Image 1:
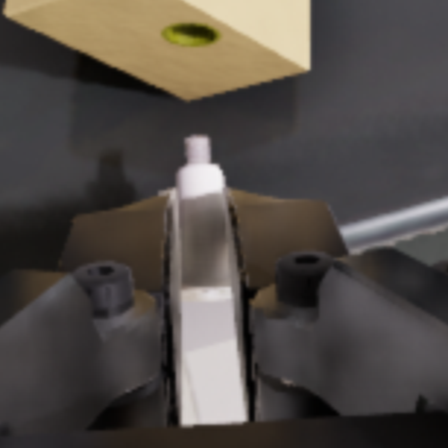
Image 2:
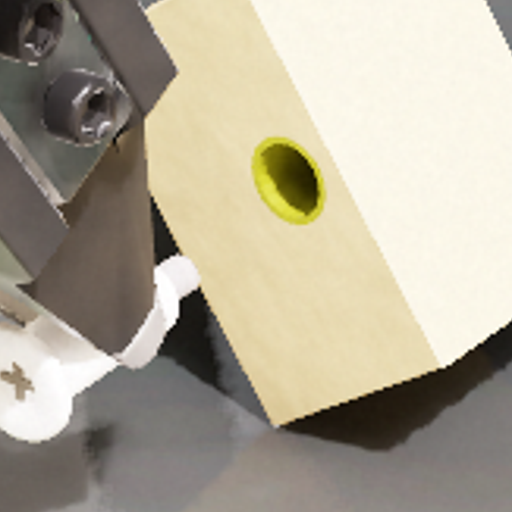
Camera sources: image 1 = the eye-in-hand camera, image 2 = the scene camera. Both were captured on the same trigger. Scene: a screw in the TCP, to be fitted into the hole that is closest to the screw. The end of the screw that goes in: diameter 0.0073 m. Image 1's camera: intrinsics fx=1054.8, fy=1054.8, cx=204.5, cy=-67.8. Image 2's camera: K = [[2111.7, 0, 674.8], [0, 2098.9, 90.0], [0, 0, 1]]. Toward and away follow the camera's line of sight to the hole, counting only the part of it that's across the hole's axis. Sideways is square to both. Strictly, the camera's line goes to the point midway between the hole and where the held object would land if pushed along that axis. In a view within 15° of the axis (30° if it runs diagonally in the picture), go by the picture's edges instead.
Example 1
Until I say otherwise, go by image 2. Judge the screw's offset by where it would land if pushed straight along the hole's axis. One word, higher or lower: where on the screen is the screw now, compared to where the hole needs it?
lower
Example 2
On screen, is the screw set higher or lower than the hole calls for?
lower
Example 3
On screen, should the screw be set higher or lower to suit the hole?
higher
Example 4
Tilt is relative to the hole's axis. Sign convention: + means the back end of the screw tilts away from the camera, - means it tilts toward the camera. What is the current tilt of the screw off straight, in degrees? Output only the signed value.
-4.2
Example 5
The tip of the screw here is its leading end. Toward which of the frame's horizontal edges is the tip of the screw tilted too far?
Toward the top edge
